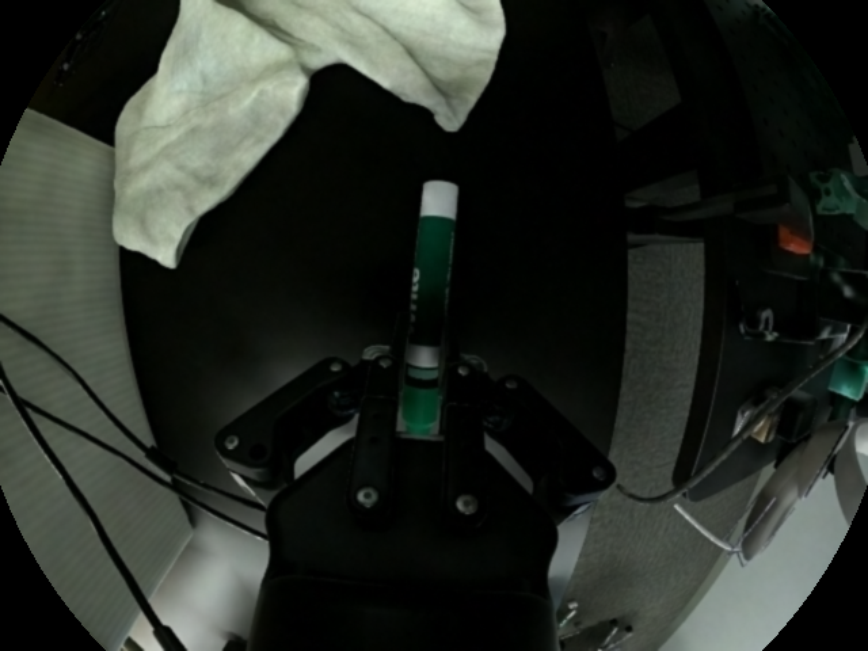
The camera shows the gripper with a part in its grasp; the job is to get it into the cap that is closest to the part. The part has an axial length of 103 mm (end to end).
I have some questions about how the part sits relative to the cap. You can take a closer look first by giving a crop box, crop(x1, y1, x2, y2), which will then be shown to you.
crop(360, 270, 500, 410)
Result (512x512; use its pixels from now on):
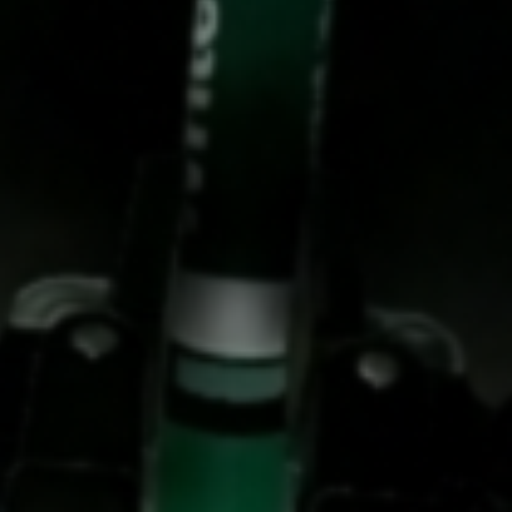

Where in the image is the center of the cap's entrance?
(228, 412)

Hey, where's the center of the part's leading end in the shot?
(226, 407)

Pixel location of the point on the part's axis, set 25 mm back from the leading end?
(242, 238)

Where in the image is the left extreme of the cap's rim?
(169, 407)

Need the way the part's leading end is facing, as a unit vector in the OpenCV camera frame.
[-0.10, 0.98, 0.14]

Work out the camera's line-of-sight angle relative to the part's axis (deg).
72°

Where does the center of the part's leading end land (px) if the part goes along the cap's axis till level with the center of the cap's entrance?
(226, 414)

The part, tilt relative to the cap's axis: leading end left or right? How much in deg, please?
Left, 1°

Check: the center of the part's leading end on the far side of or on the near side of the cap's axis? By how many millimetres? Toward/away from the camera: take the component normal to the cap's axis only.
Unclear from this view: somewhere between 6.0 mm to the near side and 4.0 mm to the far side. A closer look or another angle would help.
